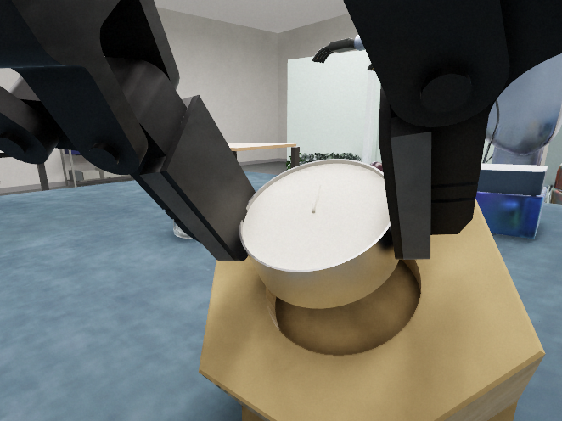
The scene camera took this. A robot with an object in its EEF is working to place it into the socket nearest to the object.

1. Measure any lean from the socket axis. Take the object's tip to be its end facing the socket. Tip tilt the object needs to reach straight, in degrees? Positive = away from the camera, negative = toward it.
+4°
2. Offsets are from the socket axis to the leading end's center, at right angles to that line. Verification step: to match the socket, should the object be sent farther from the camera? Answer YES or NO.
NO
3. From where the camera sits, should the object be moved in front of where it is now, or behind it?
in front
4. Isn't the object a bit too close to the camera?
No
